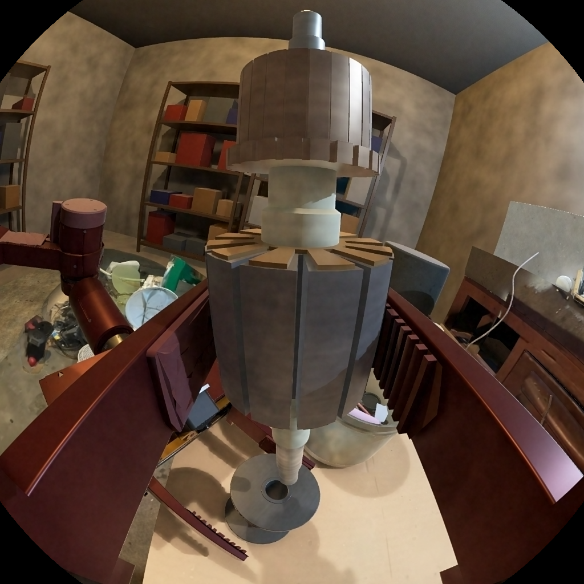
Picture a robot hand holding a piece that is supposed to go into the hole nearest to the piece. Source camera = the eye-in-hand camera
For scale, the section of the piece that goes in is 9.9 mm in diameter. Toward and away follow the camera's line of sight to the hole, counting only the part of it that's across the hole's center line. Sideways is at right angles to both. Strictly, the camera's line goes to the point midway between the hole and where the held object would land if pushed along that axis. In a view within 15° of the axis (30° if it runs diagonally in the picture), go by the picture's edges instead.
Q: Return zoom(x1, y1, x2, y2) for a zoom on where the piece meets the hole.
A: zoom(240, 420, 340, 520)
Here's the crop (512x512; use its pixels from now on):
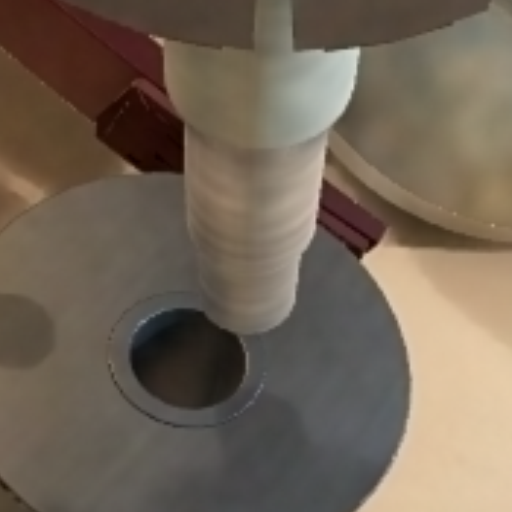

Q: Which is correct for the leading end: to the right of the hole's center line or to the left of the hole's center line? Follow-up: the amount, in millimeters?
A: right, 1.6 mm

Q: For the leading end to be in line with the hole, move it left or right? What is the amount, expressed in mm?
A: left, 1.6 mm
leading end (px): x=246, y=297
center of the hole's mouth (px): x=188, y=357
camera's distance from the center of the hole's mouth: 16.4 cm
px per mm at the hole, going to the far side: 7.2
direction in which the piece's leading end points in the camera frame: [-0.03, 0.92, 0.38]
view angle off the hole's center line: 24°
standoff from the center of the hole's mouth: 21.9 mm
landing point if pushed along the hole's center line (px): x=201, y=362
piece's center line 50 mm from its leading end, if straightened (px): x=404, y=51
